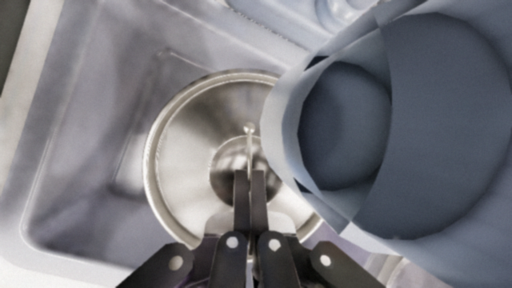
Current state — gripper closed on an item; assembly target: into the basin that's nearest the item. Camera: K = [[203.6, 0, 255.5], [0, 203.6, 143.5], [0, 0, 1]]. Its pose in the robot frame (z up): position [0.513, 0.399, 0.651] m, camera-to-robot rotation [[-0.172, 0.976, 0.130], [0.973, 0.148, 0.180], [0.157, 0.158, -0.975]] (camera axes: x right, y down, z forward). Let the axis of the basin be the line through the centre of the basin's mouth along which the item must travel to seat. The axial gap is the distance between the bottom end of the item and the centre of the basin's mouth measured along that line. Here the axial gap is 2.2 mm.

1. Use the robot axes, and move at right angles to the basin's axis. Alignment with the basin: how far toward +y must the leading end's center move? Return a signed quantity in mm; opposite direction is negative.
3.8
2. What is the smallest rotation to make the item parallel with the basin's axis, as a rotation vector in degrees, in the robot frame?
[-3, 0, 0]
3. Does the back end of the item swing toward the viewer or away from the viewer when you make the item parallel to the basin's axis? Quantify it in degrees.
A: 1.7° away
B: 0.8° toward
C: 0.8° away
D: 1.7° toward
A
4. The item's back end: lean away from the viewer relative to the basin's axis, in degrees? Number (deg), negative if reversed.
-1.7
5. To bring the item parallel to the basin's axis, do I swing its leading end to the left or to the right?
left
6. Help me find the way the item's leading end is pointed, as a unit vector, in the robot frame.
[0.00, 0.05, -1.00]
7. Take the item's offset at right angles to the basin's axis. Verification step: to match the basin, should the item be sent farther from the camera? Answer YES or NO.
YES
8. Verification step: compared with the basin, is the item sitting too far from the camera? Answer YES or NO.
NO
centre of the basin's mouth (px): (249, 185)
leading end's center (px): (246, 169)
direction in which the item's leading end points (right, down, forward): [-0.10, -0.15, 0.98]
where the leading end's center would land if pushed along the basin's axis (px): (246, 168)
